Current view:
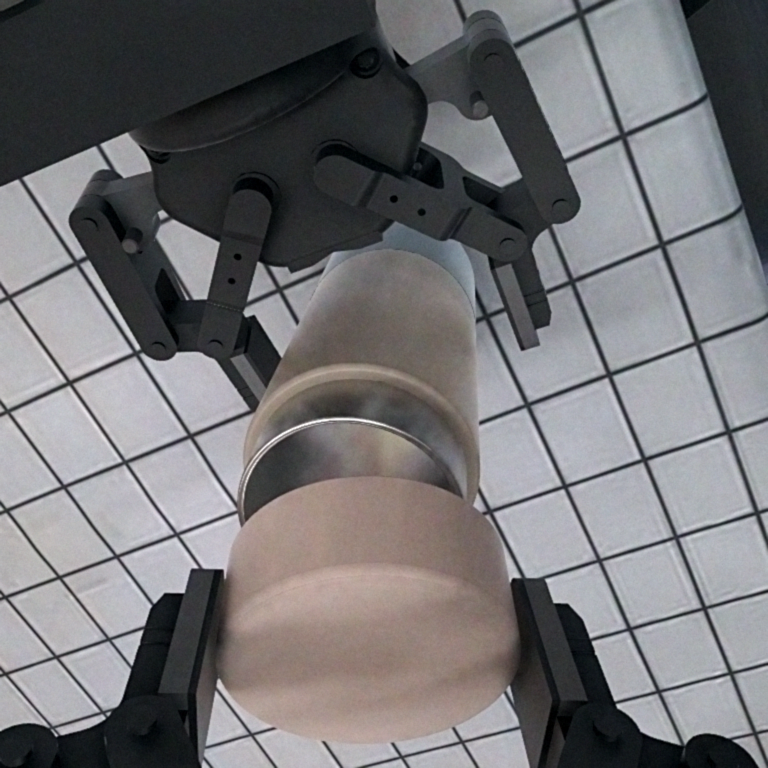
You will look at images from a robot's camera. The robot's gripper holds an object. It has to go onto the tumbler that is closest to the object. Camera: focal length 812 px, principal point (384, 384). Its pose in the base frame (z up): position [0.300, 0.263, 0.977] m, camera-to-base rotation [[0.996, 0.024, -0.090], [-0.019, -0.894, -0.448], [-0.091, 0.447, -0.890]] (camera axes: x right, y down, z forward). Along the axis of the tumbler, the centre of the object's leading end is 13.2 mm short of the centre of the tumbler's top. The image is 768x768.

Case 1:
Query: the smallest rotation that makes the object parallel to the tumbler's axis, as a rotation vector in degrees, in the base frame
[-12, -7, 0]
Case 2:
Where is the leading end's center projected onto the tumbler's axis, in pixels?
(342, 552)
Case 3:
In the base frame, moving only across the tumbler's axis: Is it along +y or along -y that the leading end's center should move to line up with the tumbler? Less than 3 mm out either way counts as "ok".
+y
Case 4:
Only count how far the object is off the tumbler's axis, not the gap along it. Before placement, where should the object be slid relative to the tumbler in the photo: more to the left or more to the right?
It should be slid more to the left.
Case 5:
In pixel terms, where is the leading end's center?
(367, 571)
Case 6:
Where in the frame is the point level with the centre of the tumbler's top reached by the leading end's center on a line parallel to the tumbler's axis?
(373, 535)
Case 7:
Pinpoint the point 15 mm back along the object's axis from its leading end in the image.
(368, 626)
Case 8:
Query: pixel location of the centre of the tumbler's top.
(350, 518)
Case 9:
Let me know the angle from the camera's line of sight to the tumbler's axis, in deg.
37
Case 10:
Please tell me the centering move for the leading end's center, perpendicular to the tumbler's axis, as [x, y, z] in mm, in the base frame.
[-5.5, 5.1, 0.0]
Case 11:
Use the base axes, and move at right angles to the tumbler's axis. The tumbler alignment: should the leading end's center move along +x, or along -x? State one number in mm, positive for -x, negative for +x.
5.5
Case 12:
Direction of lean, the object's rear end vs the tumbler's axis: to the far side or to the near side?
Far side
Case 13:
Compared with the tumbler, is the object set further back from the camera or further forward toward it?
Further back
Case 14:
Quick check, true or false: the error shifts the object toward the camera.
False
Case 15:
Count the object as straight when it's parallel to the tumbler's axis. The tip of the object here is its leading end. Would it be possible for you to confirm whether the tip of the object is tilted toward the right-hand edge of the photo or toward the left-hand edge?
It is tilted toward the left-hand edge.
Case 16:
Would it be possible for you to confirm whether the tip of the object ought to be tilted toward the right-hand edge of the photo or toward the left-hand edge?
It ought to be tilted toward the right-hand edge.
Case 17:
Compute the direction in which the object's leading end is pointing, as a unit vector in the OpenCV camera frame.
[-0.03, -0.63, 0.78]
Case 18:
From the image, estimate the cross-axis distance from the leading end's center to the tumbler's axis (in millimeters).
7.5
